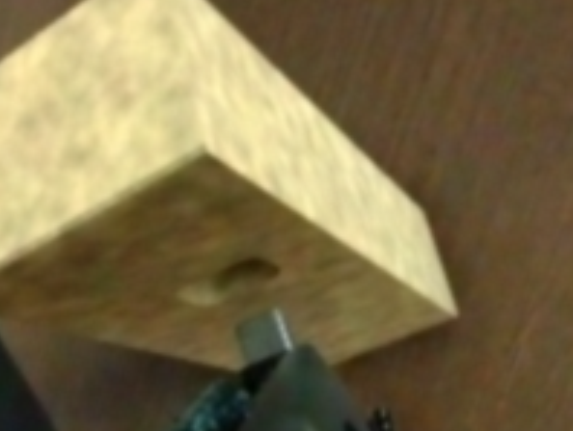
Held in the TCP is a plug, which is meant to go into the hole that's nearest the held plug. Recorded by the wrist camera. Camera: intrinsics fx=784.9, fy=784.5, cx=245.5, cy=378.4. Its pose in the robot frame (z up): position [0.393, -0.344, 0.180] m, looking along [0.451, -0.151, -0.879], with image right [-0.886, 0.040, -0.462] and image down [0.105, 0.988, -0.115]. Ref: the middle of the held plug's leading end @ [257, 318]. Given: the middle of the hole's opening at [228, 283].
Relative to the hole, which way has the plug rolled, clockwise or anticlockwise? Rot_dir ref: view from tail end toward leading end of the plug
clockwise
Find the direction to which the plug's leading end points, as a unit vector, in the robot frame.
[0.32, -0.95, -0.02]
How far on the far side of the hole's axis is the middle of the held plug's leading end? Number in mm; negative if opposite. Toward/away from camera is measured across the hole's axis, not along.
0
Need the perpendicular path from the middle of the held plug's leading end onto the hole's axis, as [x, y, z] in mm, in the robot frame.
[2.8, 0.7, 0.7]
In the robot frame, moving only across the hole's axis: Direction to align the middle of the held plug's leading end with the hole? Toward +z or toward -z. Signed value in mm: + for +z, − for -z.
1
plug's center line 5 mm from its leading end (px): [267, 346]
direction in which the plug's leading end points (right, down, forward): [-0.32, -0.90, 0.30]
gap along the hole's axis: 7 mm
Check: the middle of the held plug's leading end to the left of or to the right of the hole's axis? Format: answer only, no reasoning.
right
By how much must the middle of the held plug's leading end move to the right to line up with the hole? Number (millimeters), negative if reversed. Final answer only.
-3
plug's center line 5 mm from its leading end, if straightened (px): [265, 348]
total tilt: 6°
